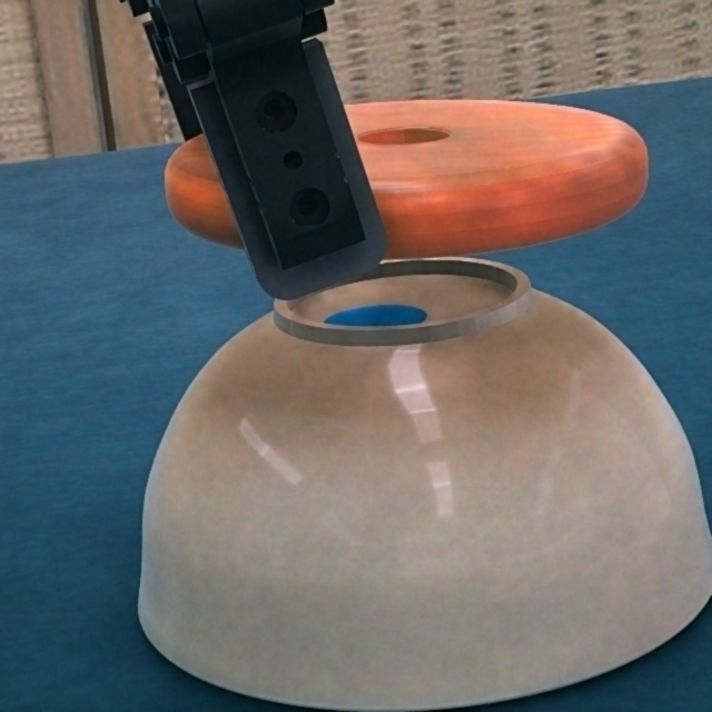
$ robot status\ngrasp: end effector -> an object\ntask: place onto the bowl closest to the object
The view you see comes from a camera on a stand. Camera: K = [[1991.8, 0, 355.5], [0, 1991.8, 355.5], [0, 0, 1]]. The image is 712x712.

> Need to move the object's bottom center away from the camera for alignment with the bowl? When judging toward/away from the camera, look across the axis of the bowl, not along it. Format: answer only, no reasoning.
Yes
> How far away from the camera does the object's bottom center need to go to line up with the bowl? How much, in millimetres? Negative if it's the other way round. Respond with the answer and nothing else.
15.3
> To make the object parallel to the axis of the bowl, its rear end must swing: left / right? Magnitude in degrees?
2° left
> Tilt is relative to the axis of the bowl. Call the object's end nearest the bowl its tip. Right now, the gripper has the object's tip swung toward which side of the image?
Left
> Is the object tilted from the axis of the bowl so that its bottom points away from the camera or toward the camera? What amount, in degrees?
1° toward
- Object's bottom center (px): [407, 208]
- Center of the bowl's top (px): [401, 291]
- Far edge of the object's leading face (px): [402, 165]
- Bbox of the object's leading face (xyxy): [176, 164, 639, 264]
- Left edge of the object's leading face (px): [177, 219]
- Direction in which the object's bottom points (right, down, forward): [0.05, 0.96, 0.28]
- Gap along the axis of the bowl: 20.1 mm
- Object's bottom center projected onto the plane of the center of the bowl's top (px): [415, 312]
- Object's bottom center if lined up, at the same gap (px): [392, 191]
